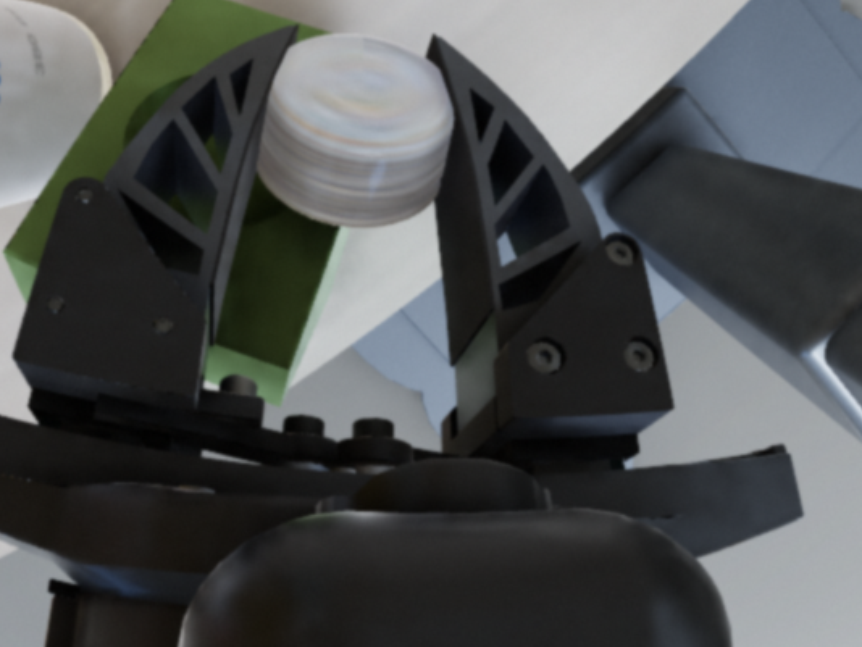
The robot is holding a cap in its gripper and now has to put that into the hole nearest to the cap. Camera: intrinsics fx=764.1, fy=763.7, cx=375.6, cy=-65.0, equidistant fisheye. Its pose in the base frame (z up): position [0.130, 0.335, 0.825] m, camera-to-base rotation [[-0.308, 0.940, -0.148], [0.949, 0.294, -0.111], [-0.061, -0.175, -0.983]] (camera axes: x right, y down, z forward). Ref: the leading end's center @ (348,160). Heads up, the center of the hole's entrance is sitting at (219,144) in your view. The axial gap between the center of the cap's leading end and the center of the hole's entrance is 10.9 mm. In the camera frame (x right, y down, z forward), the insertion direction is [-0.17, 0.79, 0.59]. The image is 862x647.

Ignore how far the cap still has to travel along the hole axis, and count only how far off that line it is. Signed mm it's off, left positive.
-28.7 mm
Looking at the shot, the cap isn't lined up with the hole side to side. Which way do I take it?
Left
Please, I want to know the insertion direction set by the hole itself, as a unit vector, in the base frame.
[0.70, 0.00, -0.71]
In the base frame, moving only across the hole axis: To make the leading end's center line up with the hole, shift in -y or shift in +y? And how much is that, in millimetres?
-y, 29.5 mm
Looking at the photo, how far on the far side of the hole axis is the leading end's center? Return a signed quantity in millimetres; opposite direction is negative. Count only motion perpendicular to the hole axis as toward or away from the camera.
-6.9
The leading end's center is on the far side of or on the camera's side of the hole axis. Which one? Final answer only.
camera's side
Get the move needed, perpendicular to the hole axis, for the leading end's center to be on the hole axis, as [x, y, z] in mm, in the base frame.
[0.1, -29.5, 0.1]
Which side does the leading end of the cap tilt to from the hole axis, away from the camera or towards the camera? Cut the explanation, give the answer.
towards
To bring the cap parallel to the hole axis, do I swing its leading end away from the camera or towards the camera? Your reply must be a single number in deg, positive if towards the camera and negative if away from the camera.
-12
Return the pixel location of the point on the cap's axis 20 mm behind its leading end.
(363,86)
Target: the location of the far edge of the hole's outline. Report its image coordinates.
(234,74)
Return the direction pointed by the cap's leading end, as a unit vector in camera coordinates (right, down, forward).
[-0.17, 0.90, 0.41]
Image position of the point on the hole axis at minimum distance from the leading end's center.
(220,115)
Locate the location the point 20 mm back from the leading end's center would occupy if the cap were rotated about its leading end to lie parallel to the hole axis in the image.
(363,101)
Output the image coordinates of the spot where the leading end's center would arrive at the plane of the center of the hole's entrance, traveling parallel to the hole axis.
(341,187)
